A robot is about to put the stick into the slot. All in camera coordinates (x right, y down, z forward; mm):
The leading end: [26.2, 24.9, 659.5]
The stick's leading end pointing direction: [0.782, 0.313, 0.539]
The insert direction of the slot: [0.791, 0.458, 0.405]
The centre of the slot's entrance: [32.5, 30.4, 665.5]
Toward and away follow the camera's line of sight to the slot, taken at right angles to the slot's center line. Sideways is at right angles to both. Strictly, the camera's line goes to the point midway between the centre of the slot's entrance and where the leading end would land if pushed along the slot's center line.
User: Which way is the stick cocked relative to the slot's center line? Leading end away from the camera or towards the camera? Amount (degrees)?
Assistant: 9 degrees away

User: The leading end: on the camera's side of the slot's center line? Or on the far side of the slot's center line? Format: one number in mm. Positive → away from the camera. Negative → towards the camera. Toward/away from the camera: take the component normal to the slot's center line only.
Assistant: -2.3

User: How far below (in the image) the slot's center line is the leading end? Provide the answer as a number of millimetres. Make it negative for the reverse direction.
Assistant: -1.6

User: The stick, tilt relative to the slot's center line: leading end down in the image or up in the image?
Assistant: Up
